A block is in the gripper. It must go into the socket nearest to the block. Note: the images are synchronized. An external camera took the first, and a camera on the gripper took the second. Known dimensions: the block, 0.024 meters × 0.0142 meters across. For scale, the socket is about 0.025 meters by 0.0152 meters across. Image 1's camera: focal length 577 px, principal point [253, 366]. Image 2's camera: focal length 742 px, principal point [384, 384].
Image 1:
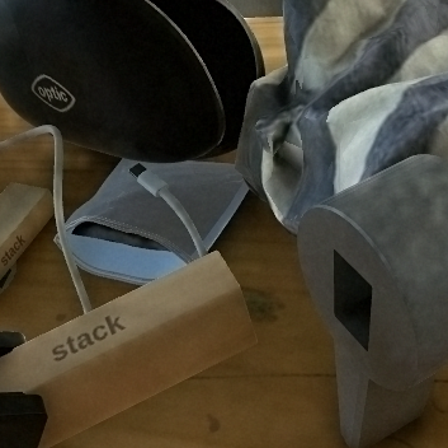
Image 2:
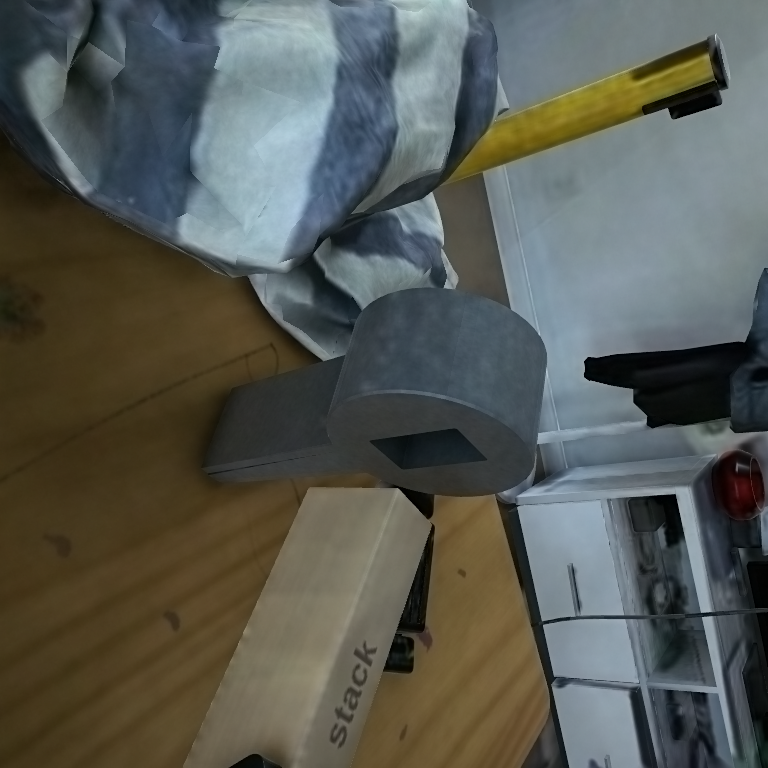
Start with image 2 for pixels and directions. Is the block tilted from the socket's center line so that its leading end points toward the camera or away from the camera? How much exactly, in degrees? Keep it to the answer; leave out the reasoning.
Away, 1 degree
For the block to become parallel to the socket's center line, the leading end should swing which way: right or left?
Left
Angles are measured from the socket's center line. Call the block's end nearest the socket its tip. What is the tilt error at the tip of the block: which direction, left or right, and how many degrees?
Right, 7°
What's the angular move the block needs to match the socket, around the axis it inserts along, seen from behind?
2 degrees counterclockwise
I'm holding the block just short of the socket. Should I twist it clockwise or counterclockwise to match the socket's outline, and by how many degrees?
Counterclockwise, 2 degrees.
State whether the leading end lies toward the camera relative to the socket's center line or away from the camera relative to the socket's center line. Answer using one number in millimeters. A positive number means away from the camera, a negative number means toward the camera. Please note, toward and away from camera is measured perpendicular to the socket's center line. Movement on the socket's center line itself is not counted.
-13.9
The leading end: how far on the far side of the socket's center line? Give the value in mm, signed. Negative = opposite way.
-13.9
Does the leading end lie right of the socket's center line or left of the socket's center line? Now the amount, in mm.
Left, 9.8 mm
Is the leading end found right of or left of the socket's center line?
Left
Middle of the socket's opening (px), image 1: [351, 302]
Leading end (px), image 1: [239, 298]
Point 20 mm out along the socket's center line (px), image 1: [283, 340]
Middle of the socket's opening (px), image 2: [427, 450]
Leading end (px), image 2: [369, 504]
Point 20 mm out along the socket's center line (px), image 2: [411, 527]
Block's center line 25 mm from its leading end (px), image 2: [324, 618]
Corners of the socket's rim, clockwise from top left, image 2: [368, 440], [456, 428], [488, 460], [402, 469]
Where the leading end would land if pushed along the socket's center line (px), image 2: [392, 413]
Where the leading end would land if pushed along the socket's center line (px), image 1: [313, 259]
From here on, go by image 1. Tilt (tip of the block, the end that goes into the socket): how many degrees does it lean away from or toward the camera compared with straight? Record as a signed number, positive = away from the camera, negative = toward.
-7°
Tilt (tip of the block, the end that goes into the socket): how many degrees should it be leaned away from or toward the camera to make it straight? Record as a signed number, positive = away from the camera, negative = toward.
7°
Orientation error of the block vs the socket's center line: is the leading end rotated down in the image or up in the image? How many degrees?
Down, 2 degrees
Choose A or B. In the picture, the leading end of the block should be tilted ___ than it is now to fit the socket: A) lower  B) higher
B
